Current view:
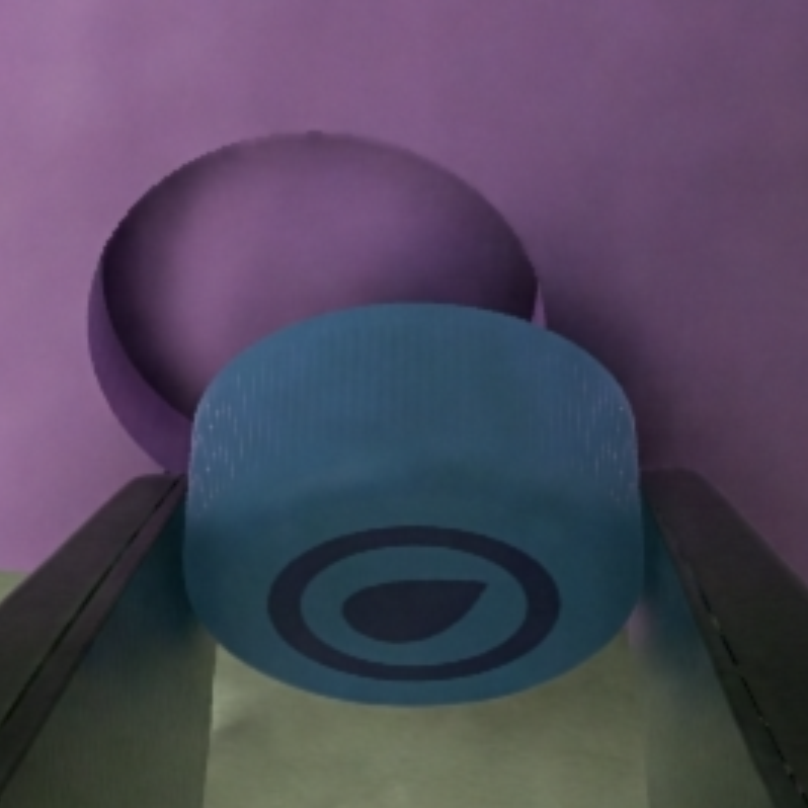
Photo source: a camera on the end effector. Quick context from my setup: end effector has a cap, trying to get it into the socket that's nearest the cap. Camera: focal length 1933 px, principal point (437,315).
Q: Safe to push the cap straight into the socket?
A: No. Swing the cap's back end 18.4 deg toward the camera, pivoting on its leading end. Move the cap 7.6 mm left and 4.8 mm toward the camera. Then push it straight in.

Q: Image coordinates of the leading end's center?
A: (414,446)

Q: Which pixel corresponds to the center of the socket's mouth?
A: (316,338)

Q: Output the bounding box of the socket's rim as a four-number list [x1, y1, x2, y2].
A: [86, 133, 543, 519]

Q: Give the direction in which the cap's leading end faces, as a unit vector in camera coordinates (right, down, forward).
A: [-0.01, -0.76, 0.64]

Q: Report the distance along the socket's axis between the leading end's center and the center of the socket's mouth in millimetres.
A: 7.2 mm

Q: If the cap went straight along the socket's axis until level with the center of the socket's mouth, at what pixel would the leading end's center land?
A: (413,392)
